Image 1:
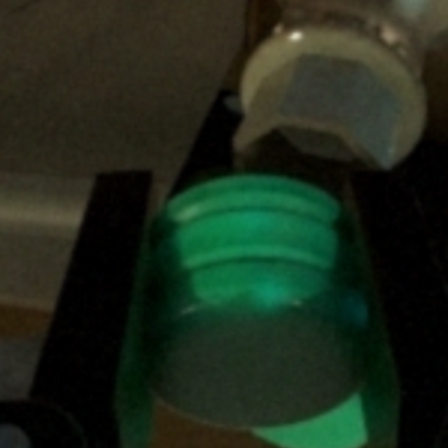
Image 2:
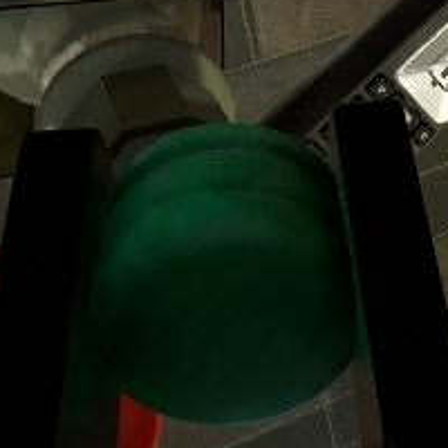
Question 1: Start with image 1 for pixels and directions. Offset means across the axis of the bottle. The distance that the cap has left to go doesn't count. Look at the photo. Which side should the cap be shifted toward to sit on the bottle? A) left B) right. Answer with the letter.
B

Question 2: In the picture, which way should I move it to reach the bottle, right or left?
right

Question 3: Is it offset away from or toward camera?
Away

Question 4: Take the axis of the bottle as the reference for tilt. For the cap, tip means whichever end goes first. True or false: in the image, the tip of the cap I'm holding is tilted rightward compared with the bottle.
False
